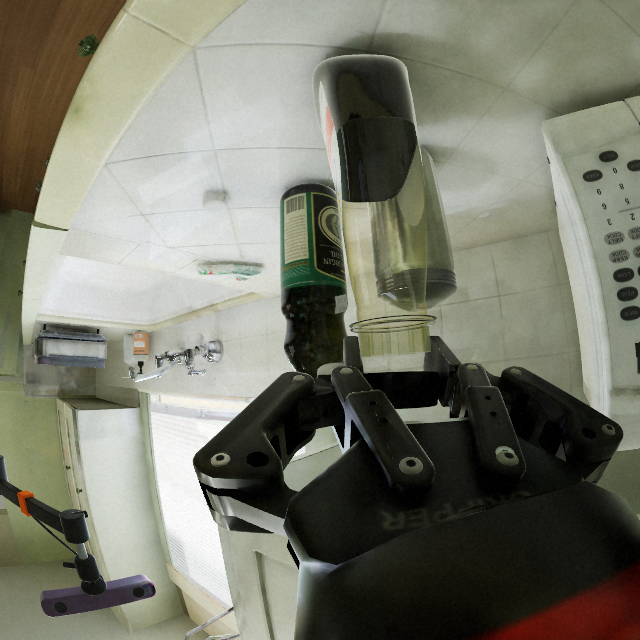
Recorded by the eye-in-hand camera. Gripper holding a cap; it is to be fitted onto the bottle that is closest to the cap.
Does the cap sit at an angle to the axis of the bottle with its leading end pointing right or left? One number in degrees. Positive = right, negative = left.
3
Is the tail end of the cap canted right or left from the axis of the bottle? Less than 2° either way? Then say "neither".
Left
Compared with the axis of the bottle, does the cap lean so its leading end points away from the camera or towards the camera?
Away
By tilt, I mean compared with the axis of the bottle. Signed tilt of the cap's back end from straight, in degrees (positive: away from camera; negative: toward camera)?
-4°
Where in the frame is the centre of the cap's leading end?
[396, 373]
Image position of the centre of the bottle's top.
[395, 354]
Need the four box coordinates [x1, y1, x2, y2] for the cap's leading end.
[355, 370, 438, 375]
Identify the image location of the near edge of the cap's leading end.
[396, 371]
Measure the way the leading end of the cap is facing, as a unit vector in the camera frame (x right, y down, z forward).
[0.01, -0.98, 0.22]
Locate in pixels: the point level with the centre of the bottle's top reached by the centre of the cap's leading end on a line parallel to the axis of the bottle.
[395, 354]
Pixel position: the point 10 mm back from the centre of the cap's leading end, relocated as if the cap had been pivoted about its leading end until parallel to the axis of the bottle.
[398, 394]
